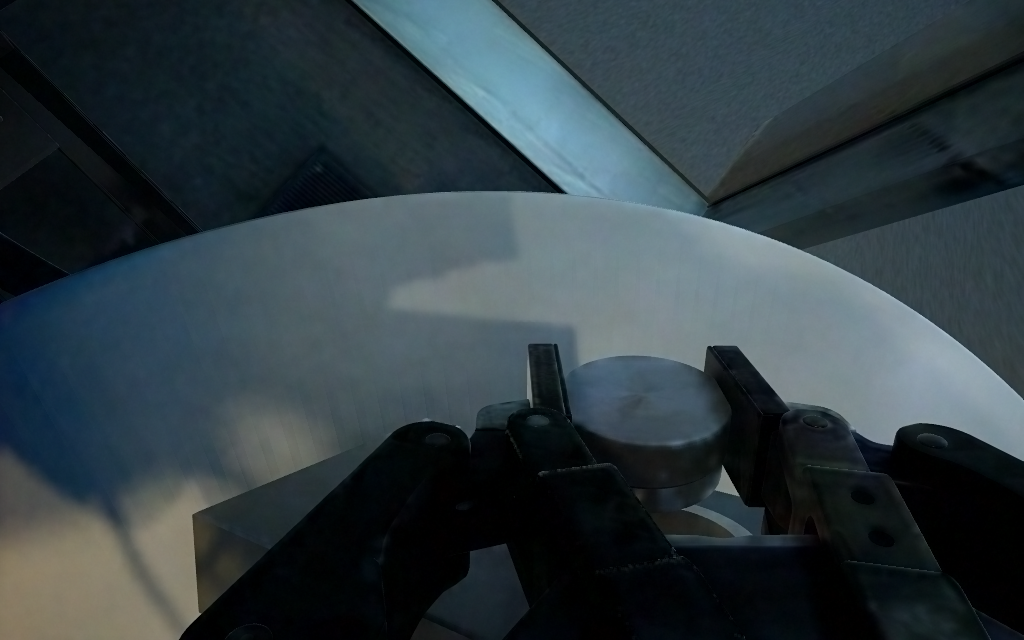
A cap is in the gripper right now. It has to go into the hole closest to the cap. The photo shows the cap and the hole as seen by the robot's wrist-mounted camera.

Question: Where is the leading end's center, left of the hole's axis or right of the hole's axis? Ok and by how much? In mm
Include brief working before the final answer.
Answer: Leading end at (638, 459), hole at (657, 541)
Gap along the axis ≈ 22.0 mm
Pushed straight in, it lands at (633, 545)
Its miss has a component of 24.0 px left
Scale that way ≈ 4.2 px/mm
Offset = 24.0 / 4.2 = 5.7 mm
=> left, 5.7 mm
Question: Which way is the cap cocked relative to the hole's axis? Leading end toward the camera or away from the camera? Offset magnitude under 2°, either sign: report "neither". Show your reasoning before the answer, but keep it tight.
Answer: If it were straight, the cap would be seen about 68° from end-on
It's seen about 54° from end-on
Its tail end leans 68 - 54 = 14° toward the camera, so its leading end points away from the camera
=> away
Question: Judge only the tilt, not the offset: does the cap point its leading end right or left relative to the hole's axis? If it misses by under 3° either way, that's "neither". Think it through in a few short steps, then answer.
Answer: Leading end at (638, 459)
10 mm back along its center line: (640, 423)
If it were straight, that would be at (640, 419)
The difference has a component of 0.3 px right
At about 4.39 px/mm, that's 0.3 / 4.39 = 0.1 mm
Its tail end leans asin(0.1 / 10) = 1° that way, so its leading end points left
=> neither
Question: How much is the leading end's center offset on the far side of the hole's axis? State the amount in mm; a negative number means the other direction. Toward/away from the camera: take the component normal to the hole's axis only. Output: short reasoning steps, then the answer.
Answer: Leading end at (638, 459), hole at (657, 541)
Gap along the axis ≈ 22.0 mm
Pushed straight in, it lands at (633, 545)
Its miss has a component of 6.8 px toward the camera
Scale that way ≈ 2.0 px/mm
Offset = 6.8 / 2.0 = 3.4 mm
=> -3.4
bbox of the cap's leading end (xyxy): [558, 415, 721, 513]
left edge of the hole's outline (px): (574, 530)
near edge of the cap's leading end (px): (633, 512)
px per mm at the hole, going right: 4.2
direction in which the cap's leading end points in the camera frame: [0.02, 0.91, 0.42]
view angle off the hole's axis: 62°
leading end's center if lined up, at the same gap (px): (663, 456)
